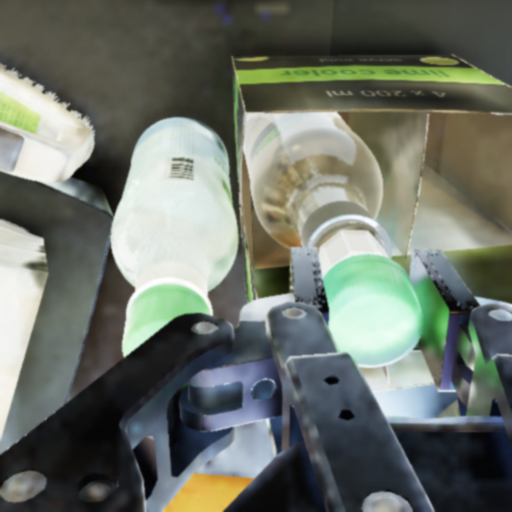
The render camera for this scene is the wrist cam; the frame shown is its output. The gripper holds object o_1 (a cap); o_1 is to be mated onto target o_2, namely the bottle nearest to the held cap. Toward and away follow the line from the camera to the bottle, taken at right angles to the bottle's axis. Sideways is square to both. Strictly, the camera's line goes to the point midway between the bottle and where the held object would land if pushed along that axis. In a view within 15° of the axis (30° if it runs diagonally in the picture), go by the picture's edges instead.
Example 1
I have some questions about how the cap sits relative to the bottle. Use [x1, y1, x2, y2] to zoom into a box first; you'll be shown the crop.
[300, 230, 430, 360]
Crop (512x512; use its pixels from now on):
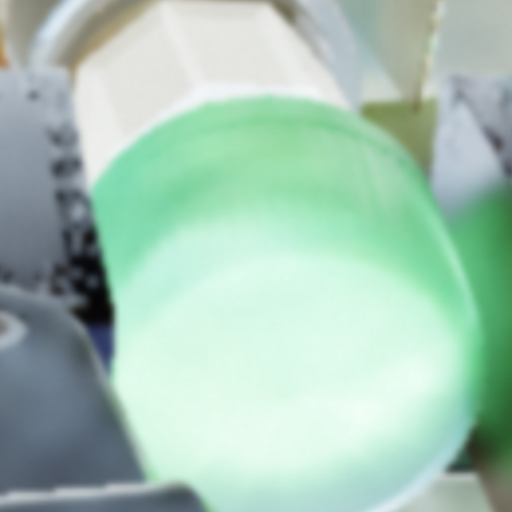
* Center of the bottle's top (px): (237, 207)
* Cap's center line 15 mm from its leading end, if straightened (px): (310, 375)
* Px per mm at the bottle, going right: 14.4
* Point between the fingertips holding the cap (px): (246, 202)
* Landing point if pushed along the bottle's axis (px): (245, 235)
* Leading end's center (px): (254, 253)
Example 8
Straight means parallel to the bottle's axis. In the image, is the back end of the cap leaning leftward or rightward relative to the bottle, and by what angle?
Leftward, 5.9°
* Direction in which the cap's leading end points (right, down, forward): [0.02, -0.49, 0.87]
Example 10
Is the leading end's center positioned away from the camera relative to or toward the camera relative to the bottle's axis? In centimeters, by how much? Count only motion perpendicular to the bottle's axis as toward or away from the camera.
Away, 0.24 cm
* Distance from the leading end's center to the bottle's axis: 0.24 cm
